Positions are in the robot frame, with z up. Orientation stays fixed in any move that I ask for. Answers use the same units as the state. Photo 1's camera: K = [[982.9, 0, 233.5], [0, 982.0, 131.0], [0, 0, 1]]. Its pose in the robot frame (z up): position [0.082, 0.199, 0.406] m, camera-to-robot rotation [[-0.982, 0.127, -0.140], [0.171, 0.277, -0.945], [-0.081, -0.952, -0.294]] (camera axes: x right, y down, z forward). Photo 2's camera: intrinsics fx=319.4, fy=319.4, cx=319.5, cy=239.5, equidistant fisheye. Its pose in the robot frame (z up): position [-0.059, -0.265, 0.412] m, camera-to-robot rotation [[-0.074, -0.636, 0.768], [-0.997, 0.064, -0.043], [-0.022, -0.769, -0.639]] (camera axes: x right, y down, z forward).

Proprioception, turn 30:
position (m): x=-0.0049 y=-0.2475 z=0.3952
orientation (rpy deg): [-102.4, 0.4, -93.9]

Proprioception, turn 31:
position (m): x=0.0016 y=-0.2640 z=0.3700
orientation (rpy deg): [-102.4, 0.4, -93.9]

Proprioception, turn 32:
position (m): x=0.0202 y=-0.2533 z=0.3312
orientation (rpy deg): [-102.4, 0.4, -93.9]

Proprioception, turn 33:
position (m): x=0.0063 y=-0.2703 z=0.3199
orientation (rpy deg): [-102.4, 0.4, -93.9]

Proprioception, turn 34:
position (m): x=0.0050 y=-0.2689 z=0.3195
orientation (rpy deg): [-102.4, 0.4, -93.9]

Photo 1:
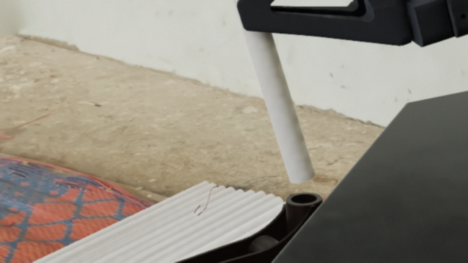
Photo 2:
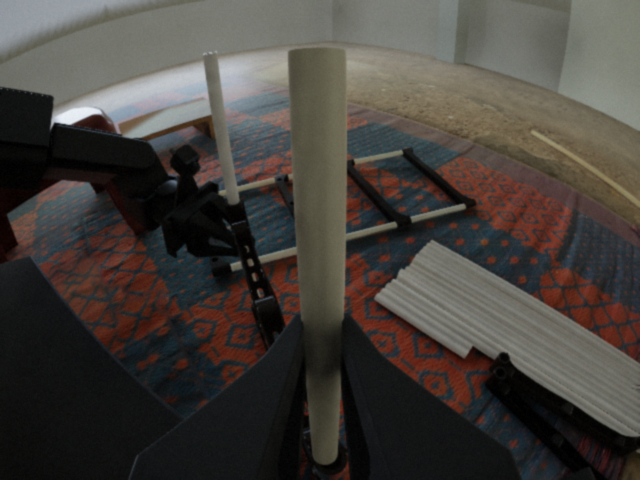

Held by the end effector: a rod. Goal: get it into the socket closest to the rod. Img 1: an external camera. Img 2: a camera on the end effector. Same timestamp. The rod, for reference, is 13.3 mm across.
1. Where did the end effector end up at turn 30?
x=-0.0049 y=-0.2475 z=0.3952

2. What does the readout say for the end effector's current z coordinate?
0.3195 m

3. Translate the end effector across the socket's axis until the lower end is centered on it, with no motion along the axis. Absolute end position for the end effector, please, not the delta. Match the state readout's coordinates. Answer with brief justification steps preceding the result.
Now at x=0.0050 y=-0.2689 z=0.3195
Move by x=-0.0008 y=-0.0031 z=0.0000
x: 0.0050 - 0.0008 = 0.0042
y: -0.2689 - 0.0031 = -0.2720
z: 0.3195 + 0.0000 = 0.3195
=> x=0.0042 y=-0.2720 z=0.3195
